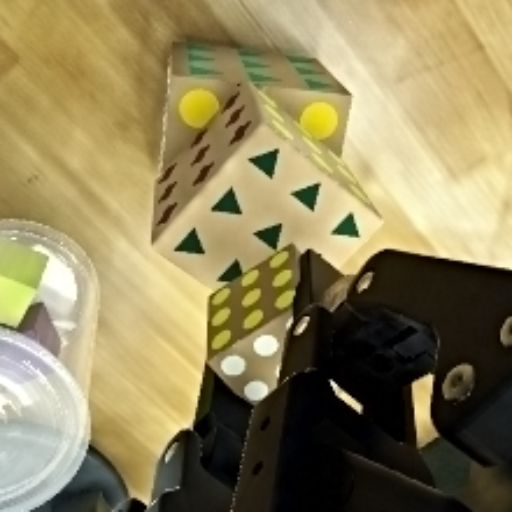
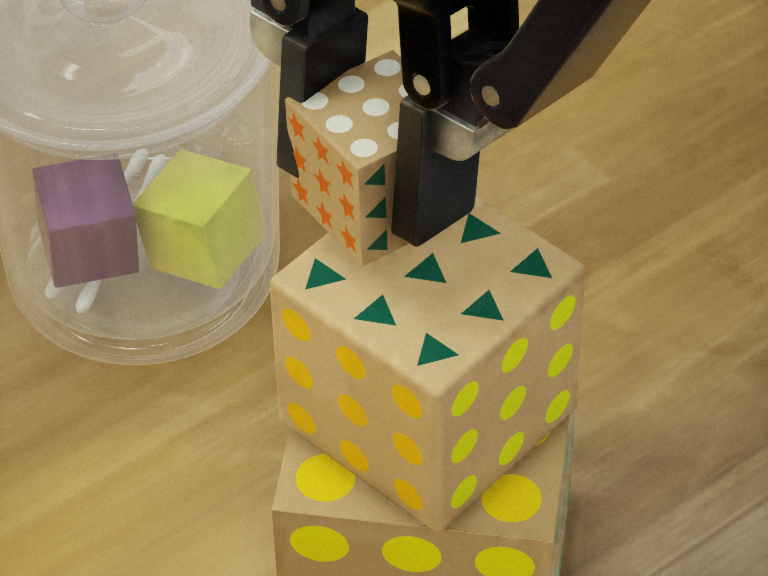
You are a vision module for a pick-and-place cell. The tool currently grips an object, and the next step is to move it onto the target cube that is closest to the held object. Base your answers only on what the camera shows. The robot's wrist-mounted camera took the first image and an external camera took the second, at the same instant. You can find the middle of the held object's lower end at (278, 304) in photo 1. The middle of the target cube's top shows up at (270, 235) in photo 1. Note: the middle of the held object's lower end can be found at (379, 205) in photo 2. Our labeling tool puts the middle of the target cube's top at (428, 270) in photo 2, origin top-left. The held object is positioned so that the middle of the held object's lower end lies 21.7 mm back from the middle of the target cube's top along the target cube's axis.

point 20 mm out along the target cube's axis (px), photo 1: (279, 267)
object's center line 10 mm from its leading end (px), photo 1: (281, 324)
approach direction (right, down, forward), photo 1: [-0.15, -0.35, 0.92]
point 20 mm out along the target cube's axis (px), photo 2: (428, 212)
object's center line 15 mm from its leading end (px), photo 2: (377, 156)
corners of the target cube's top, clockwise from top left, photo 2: (267, 277), (419, 156), (588, 263), (437, 395)
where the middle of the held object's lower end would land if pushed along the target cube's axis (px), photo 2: (380, 269)
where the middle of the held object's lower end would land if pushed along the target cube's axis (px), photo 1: (268, 266)

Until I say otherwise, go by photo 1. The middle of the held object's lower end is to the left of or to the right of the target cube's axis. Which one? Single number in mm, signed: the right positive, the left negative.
-3.2

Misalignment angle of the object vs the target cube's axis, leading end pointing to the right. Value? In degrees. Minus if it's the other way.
4

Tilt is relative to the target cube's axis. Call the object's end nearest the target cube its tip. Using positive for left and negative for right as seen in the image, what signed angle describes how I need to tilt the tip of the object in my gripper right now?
4°

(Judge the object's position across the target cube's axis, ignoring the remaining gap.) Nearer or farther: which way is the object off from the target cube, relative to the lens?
Farther

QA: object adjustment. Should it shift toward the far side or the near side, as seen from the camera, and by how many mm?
Near side, 10.7 mm

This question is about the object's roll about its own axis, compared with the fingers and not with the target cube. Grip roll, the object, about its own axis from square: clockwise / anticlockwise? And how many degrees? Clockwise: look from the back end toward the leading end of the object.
14° clockwise

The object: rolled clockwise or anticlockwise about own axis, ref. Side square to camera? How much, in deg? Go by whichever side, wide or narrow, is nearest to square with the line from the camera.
27° anticlockwise

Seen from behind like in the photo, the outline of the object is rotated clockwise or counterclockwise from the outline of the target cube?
clockwise

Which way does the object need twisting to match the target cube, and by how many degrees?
Counterclockwise, 13°

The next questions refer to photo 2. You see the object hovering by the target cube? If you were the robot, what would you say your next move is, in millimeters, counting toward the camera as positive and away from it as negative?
+0.6 mm

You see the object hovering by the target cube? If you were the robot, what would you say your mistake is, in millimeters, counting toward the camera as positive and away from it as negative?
-0.6 mm
